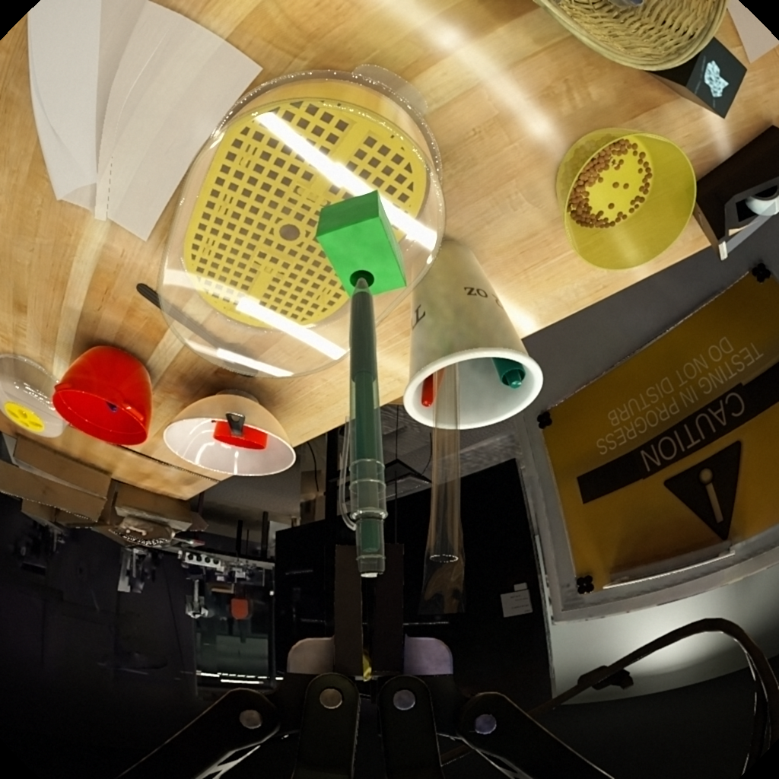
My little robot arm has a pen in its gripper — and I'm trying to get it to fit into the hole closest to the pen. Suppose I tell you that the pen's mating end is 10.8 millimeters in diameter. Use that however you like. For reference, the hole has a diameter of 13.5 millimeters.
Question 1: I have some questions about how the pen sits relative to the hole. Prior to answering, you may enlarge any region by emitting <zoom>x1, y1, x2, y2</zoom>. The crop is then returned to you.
<zoom>280, 190, 420, 330</zoom>
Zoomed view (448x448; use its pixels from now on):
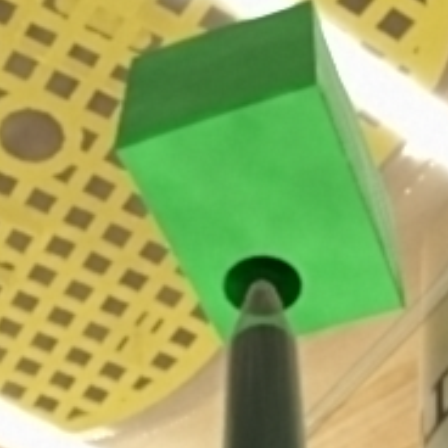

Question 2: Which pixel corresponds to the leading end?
(261, 285)

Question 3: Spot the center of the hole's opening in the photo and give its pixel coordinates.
(262, 286)

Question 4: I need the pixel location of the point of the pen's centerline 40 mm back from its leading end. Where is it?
(264, 445)

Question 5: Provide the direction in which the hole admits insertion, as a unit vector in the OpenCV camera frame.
[-0.05, -0.83, 0.55]

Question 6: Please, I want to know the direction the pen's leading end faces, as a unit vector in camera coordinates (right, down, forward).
[-0.07, -0.76, 0.65]

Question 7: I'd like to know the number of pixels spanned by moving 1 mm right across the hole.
5.9

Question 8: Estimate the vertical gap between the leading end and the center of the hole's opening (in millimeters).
10.0 mm

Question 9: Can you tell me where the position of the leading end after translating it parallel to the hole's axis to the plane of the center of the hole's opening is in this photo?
(262, 247)

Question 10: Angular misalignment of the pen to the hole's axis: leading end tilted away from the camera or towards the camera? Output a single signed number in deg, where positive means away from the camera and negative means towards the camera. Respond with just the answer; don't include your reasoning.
+7

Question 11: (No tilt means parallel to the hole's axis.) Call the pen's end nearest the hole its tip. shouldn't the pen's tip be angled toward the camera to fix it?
yes

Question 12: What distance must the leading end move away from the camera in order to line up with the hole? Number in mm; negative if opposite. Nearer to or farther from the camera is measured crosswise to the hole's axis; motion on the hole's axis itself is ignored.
+8.3

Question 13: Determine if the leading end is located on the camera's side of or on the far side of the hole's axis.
camera's side
